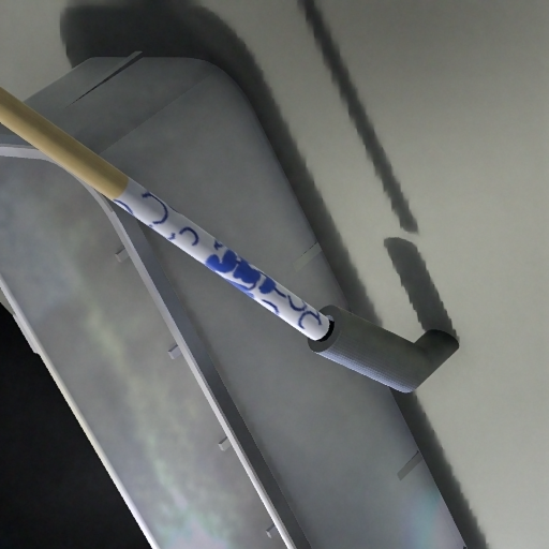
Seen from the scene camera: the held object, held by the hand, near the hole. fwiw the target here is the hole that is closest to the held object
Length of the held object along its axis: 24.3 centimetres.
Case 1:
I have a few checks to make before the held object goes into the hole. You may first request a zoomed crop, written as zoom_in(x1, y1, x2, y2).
zoom_in(250, 240, 390, 380)
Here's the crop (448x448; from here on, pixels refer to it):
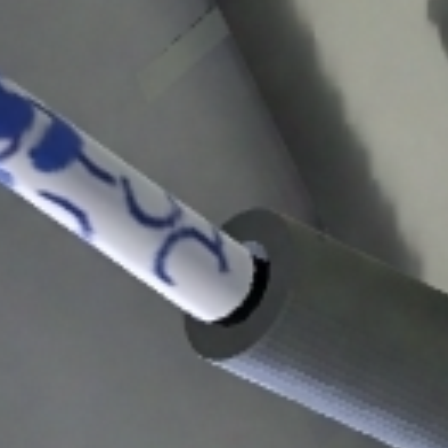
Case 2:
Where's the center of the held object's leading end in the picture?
(228, 288)
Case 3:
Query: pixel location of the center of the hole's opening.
(238, 284)
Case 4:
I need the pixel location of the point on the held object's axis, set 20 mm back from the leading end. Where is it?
(66, 174)
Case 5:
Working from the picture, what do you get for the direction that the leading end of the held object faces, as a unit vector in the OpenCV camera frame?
[0.68, 0.48, 0.55]
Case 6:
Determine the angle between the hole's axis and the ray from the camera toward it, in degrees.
53°
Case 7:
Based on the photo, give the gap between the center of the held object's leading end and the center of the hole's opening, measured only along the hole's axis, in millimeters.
7 mm
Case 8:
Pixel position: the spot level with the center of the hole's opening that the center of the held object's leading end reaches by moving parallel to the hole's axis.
(286, 315)
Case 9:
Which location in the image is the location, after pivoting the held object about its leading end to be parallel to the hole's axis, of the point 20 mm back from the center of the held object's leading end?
(53, 206)
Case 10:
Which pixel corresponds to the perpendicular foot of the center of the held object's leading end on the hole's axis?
(181, 257)
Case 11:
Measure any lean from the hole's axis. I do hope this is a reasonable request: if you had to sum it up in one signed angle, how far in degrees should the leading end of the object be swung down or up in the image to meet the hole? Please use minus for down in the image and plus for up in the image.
+8°
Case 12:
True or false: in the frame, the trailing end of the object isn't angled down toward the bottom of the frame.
True
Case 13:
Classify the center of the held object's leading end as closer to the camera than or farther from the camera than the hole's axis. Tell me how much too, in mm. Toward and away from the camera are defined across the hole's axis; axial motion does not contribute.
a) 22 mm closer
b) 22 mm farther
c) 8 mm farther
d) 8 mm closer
d
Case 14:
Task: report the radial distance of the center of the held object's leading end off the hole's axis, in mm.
8 mm
